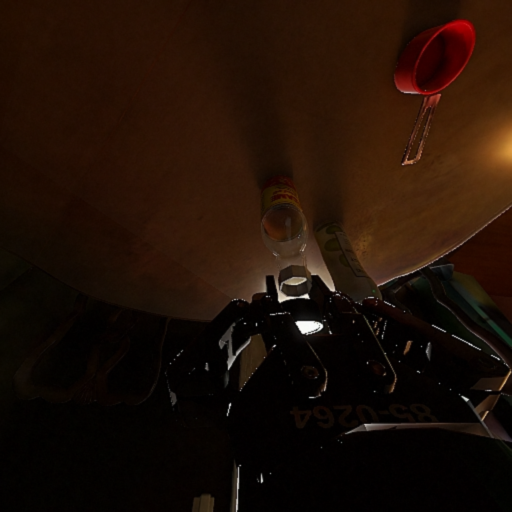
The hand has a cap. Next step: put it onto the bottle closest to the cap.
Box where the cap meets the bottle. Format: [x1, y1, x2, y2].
[230, 250, 330, 350]
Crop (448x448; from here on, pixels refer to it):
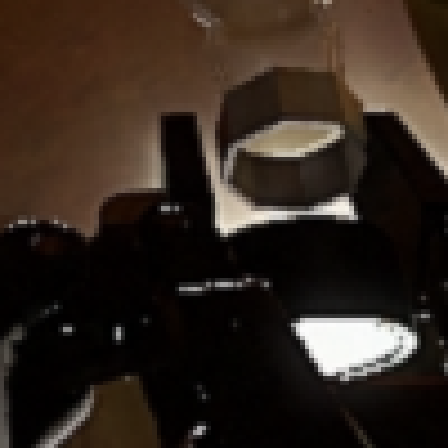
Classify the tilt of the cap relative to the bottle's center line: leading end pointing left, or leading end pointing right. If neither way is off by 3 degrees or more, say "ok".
ok
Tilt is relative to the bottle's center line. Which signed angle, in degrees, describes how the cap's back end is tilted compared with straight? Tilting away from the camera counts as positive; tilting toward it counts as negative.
+9°
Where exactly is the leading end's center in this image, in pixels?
(292, 256)
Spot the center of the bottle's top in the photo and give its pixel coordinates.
(297, 169)
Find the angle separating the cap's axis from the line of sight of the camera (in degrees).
68 degrees
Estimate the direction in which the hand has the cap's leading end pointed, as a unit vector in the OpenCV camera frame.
[-0.03, -0.78, 0.63]
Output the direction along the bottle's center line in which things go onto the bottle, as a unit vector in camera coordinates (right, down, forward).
[0.01, -0.68, 0.74]
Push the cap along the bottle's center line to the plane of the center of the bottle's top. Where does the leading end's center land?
(279, 173)
